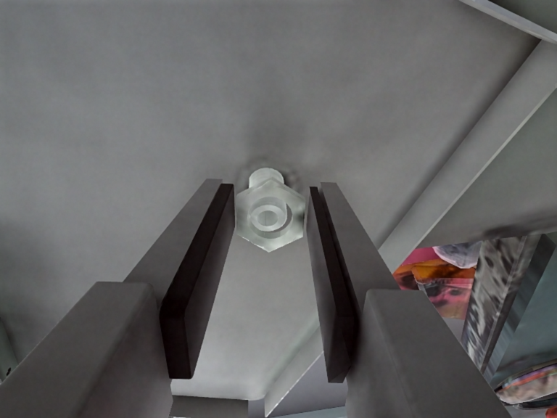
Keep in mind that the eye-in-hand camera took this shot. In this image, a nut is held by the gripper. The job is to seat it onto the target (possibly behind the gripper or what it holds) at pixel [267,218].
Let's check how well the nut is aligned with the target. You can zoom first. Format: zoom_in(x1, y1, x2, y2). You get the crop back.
zoom_in(190, 160, 320, 290)
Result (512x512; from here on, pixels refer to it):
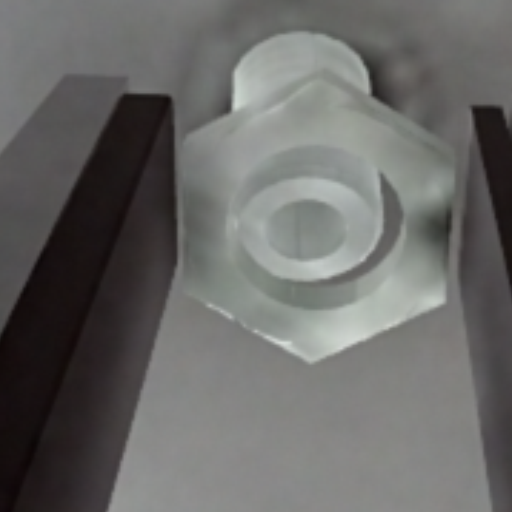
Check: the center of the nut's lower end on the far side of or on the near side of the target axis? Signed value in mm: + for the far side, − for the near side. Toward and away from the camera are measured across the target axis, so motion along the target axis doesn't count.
-4.7
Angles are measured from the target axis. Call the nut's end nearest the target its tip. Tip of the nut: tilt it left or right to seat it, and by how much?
Left by 4°
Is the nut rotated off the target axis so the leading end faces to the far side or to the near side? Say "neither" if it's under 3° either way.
Far side
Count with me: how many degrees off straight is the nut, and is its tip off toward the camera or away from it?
19 degrees, away from the camera.
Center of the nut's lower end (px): [318, 209]
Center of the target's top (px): [306, 231]
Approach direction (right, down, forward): [-0.05, -0.64, 0.77]
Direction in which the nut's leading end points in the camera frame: [0.02, -0.35, 0.93]
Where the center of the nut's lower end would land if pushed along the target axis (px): [316, 179]
